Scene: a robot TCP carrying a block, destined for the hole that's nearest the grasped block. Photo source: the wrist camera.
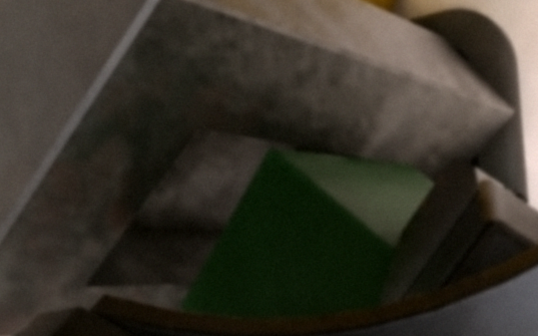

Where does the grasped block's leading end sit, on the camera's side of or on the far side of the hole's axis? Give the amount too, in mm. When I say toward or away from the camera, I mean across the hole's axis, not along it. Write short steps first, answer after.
Leading end at (304, 228), hole at (241, 217)
Gap along the axis ≈ 9.3 mm
Pushed straight in, it lands at (268, 184)
Its miss has a component of 9.6 px towards the camera
Scale that way ≈ 3.21 px/mm
Offset = 9.6 / 3.21 = 3.0 mm
Final answer: 3.0 mm to the camera's side
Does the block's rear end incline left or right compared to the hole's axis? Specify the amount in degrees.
9° right
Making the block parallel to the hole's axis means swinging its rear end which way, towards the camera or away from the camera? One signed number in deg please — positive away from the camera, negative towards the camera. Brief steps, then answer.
If it were straight, the block would be seen about 65° from end-on
It's seen about 64° from end-on
Its rear end leans 65 - 64 = 1° towards the camera, so its leading end points away from the camera
Final answer: 1
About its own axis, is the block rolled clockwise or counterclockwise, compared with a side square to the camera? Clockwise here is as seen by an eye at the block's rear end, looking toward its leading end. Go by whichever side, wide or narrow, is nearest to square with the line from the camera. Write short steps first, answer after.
Across its leading end, its midline runs from (263, 296) to (347, 155)
Square to the camera, that would run from (247, 294) to (361, 162)
So it's rolled about 21° counterclockwise
Final answer: counterclockwise
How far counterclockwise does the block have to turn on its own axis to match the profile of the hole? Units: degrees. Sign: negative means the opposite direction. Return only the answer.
0
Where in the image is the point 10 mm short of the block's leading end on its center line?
(352, 269)
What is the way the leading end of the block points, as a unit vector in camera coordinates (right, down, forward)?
[-0.73, -0.62, 0.30]
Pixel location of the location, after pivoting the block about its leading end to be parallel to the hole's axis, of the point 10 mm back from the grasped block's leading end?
(344, 277)
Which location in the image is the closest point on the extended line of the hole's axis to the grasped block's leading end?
(276, 261)
